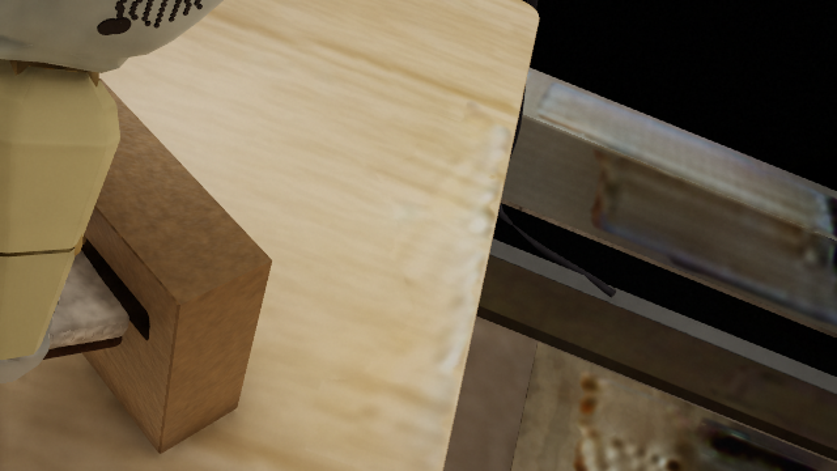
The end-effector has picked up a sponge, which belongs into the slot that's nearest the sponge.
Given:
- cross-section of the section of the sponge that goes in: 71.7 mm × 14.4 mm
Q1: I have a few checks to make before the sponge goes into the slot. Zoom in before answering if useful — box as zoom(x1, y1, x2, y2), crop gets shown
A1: zoom(0, 150, 270, 420)
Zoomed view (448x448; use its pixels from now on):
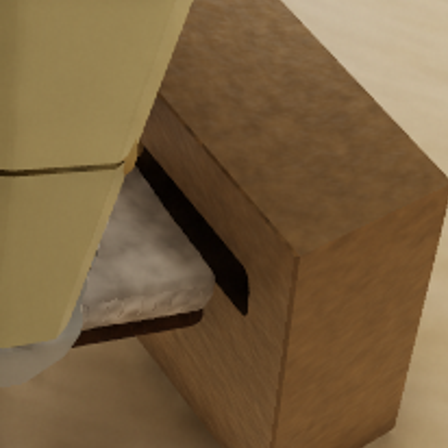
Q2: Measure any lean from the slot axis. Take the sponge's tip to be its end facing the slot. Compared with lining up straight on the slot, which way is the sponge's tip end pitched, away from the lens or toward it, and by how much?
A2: Away from the lens, 14.0°
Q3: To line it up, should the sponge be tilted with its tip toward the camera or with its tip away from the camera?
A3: Tilt it 14.0° with its tip toward the camera.
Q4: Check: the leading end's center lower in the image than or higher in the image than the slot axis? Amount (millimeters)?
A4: 0.3 mm lower
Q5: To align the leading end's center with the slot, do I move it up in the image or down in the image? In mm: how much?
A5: 0.3 mm up
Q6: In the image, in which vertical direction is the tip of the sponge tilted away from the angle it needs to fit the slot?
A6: Down
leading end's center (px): [141, 196]
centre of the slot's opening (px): [158, 187]
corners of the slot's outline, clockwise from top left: [73, 61], [251, 274], [246, 320], [75, 111]
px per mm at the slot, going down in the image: 4.4
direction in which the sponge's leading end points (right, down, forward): [0.59, -0.06, 0.80]
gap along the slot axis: 4.3 mm
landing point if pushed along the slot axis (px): [159, 189]
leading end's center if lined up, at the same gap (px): [140, 195]
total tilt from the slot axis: 20.7°
